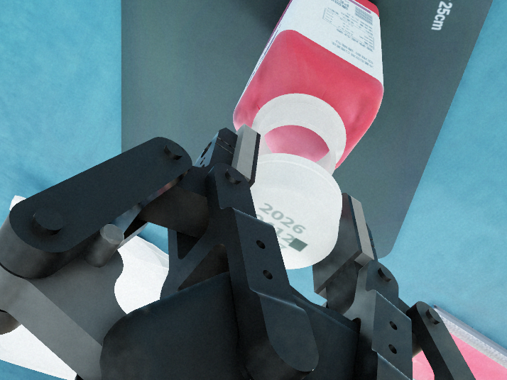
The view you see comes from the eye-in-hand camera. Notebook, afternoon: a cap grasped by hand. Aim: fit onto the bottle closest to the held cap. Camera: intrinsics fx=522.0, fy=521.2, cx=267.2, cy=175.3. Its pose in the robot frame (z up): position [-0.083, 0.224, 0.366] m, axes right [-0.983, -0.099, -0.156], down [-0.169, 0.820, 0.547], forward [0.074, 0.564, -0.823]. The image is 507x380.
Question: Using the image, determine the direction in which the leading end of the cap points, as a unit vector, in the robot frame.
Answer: [-0.01, -0.12, -0.99]
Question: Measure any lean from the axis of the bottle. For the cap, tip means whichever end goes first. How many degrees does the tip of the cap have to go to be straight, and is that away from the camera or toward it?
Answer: 7°, away from the camera
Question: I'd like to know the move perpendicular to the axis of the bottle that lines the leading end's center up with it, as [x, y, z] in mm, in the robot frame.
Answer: [0.3, -0.1, 0.0]
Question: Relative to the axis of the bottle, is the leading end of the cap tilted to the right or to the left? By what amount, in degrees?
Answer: 0°
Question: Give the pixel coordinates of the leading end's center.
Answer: (285, 197)
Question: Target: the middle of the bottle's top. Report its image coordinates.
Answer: (293, 158)
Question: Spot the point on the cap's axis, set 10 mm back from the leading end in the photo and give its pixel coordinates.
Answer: (280, 217)
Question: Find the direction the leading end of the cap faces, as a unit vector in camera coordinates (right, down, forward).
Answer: [0.18, -0.64, 0.75]
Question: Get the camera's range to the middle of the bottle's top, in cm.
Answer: 20.7 cm
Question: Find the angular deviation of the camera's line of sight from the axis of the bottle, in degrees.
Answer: 32
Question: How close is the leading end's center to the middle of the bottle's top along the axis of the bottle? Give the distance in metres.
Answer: 0.0261 m
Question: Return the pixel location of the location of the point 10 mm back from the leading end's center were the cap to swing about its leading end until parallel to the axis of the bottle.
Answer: (281, 214)
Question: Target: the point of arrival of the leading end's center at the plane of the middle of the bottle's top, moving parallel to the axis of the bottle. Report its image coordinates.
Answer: (293, 159)
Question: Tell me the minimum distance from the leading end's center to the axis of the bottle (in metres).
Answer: 0.0003
